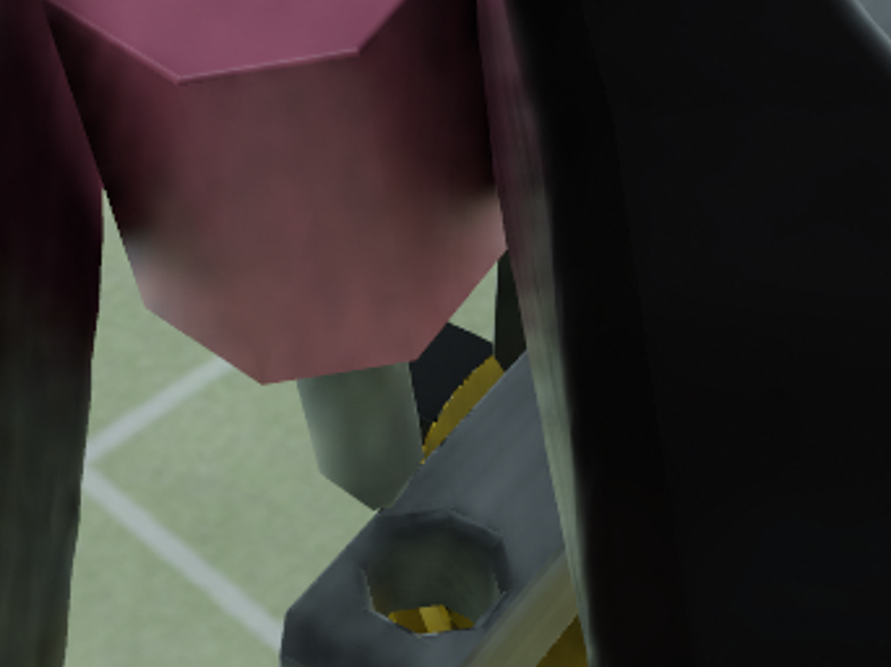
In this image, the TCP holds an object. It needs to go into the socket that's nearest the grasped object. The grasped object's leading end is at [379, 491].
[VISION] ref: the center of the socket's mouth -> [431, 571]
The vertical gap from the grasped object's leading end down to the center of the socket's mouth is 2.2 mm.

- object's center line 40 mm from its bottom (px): [274, 23]
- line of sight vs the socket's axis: 41.8°
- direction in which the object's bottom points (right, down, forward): [0.10, 0.60, 0.80]
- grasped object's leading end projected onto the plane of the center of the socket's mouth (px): [378, 522]
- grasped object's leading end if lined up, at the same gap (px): [433, 540]
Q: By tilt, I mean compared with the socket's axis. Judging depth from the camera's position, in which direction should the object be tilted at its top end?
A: Away from the camera's position
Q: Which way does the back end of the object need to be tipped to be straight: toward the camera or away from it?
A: The back end needs to be tipped away from the camera.
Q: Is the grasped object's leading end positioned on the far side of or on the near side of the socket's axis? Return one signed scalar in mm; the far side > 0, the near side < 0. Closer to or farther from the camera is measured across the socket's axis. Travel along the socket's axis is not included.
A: +3
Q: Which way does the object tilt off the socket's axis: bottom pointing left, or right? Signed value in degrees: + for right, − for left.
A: +5.9
